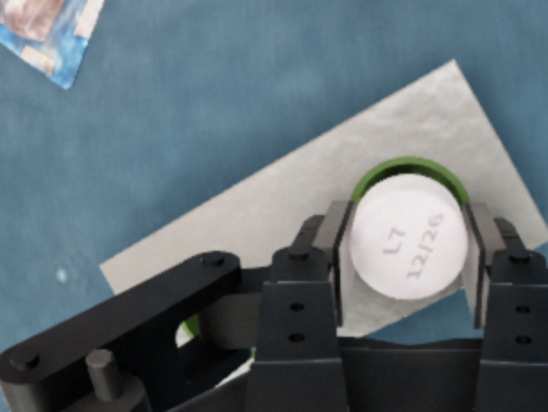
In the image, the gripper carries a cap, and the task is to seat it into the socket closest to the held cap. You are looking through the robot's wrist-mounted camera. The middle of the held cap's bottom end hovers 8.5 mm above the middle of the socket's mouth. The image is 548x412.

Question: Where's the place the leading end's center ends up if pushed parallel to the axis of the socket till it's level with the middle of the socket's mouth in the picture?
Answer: (410, 219)
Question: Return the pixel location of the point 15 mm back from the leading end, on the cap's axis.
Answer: (409, 243)
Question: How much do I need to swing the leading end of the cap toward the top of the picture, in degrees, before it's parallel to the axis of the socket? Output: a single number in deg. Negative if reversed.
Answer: -3
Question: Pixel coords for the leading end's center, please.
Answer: (408, 226)
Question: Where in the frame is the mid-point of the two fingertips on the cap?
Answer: (408, 240)
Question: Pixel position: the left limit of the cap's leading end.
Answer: (354, 226)
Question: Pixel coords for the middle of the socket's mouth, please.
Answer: (409, 218)
